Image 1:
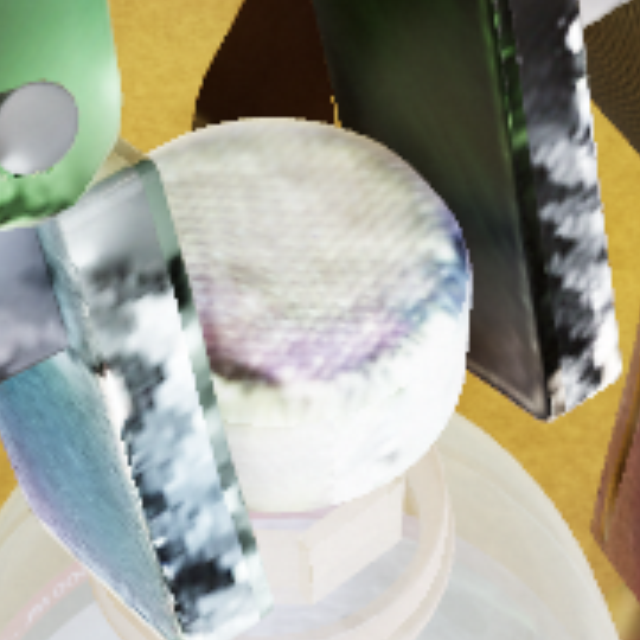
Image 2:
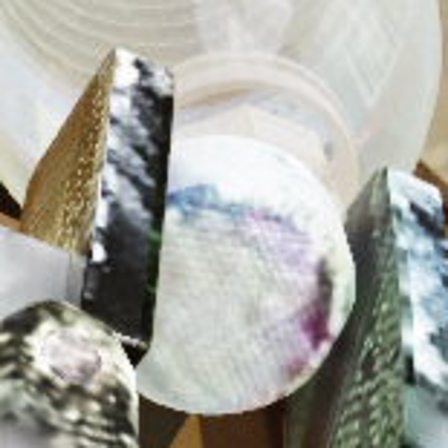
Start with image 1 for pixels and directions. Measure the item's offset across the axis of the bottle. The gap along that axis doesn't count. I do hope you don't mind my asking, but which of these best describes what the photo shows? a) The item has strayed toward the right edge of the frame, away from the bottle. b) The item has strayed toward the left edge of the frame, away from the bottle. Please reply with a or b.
a

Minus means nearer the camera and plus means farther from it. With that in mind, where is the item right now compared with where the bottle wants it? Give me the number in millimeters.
+4.2 mm

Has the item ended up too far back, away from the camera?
Yes

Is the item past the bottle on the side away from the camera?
Yes
